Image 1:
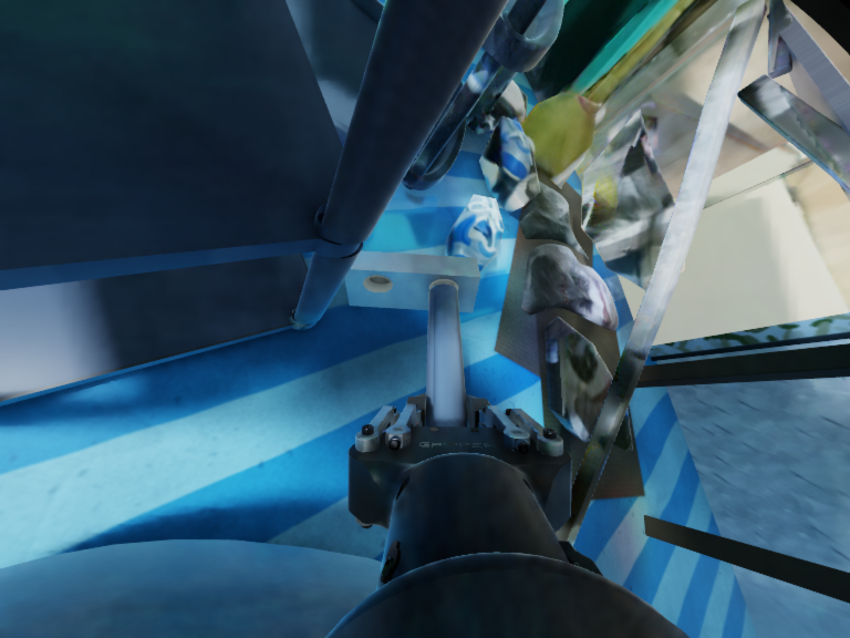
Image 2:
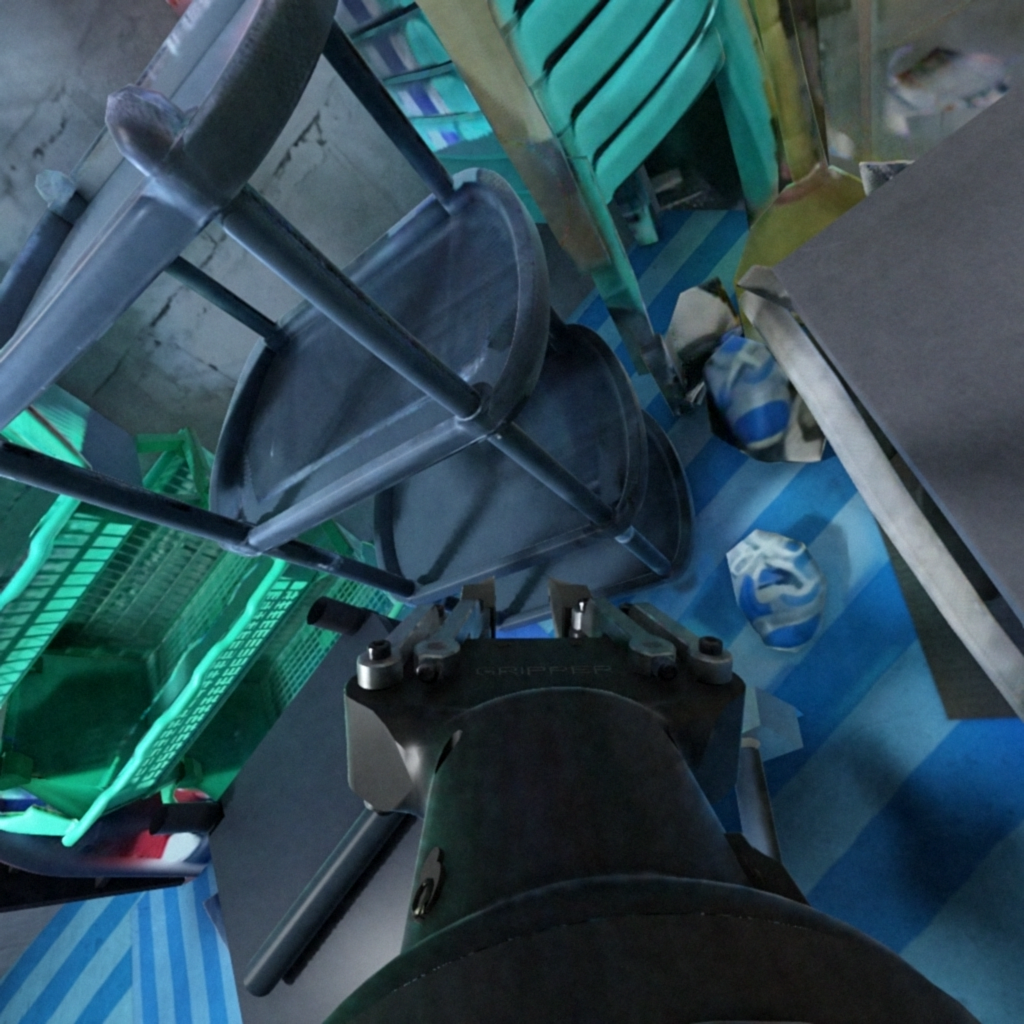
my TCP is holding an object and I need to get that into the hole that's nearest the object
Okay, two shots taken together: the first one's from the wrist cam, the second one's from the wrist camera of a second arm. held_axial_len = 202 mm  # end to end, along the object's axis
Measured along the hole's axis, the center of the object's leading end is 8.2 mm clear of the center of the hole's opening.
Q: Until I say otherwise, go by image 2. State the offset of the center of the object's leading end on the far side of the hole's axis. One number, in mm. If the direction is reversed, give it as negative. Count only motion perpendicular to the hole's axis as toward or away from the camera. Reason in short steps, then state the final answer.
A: Image 2: leading end at (744, 752), hole at (744, 745)
Image 1: leading end at (443, 291), hole at (443, 288)
Let g be the gap along the axis, d the offset away from image 2's camera, and s the offset to the right in image 2
s ≈ -0.8 mm
In image 2 it looks 7.4 mm out along the axis: 0.89 g + 0.46 d = 7.4
In image 1 it looks -0.6 mm across the axis (right is positive): -0.76 d + 0.65 s = -0.6
Solving: g = 8.3 mm, d = 0.1 mm
Final answer: +0.1
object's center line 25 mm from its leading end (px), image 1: (443, 306)
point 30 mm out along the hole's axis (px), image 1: (444, 303)
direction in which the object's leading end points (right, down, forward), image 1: [0.03, -0.72, 0.70]
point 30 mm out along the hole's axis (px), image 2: (748, 774)
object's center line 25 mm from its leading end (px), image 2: (749, 778)
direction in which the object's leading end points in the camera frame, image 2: [0.15, -0.66, 0.74]
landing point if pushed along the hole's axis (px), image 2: (743, 745)
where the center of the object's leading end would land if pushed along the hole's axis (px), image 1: (443, 287)
